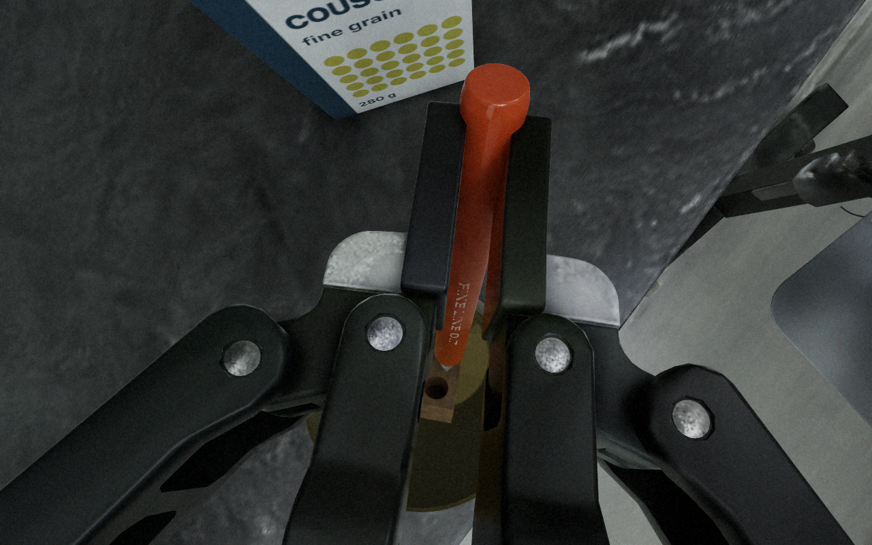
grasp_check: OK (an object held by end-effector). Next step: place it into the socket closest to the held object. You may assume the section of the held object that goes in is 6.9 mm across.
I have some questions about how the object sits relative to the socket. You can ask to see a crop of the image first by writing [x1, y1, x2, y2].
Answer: [390, 320, 500, 430]
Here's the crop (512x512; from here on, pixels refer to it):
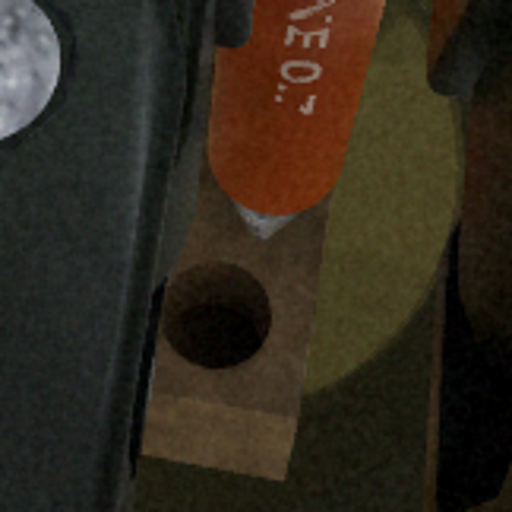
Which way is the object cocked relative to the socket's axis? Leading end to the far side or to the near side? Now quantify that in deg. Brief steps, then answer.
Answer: If it were straight, the object would be seen about 24° from end-on
It's seen about 19° from end-on
Its tail end leans 24 - 19 = 5° to the near side, so its leading end points to the far side
So: 5° to the far side
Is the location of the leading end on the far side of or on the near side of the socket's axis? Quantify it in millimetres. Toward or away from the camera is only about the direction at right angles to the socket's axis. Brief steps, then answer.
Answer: Leading end at x=260, y=234, socket at x=215, y=314
Gap along the axis ≈ 27.1 mm
Pushed straight in, it lands at x=244, y=337
Its miss has a component of 19.3 px to the near side
Scale that way ≈ 8.97 px/mm
Offset = 19.3 / 8.97 = 2.2 mm
So: 2.2 mm to the near side
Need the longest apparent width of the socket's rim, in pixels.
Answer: 112
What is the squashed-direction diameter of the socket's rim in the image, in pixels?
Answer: 107
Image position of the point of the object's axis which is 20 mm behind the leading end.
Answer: x=273, y=160
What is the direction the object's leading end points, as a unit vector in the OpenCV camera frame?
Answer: [-0.04, 0.51, 0.86]
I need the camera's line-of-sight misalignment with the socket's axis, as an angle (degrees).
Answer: 22
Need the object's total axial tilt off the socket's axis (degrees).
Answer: 5
